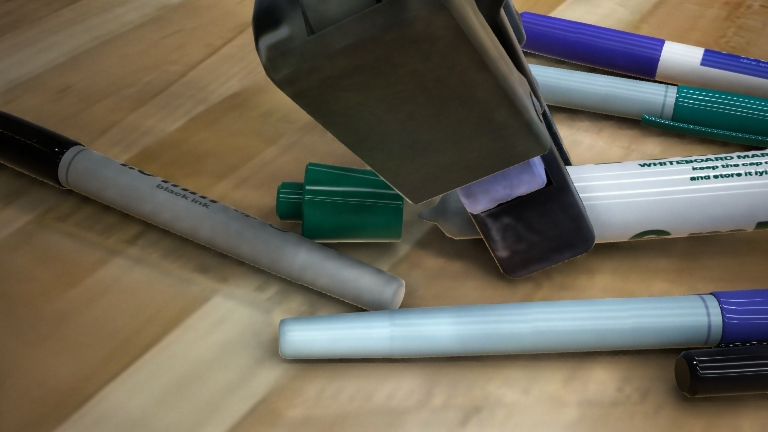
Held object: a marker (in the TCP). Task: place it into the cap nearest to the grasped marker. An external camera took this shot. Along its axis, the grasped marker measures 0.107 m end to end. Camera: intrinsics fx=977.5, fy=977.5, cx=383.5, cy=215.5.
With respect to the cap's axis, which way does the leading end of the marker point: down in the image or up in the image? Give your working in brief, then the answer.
Leading end at [418, 215]
50 mm back along its center line: [640, 198]
If it were straight, that would be at [636, 226]
The difference has a component of 27.3 px up in the image
At about 4.41 px/mm, that's 27.3 / 4.41 = 6.2 mm
Its rear end leans asin(6.2 / 50) = 7° that way, so its leading end points down in the image
=> down

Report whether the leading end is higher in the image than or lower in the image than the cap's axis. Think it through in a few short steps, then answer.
Leading end at [418, 215], cap at [402, 207]
Gap along the axis ≈ 3.7 mm
Pushed straight in, it lands at [402, 215]
Its miss has a component of 7.6 px down in the image
Scale that way ≈ 4.39 px/mm
Offset = 7.6 / 4.39 = 1.7 mm
=> lower

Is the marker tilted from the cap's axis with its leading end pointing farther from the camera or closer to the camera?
farther
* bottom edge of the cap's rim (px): [401, 238]
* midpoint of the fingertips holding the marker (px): [541, 227]
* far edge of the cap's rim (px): [402, 207]
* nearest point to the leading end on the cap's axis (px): [418, 208]
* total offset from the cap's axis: 2.3 mm
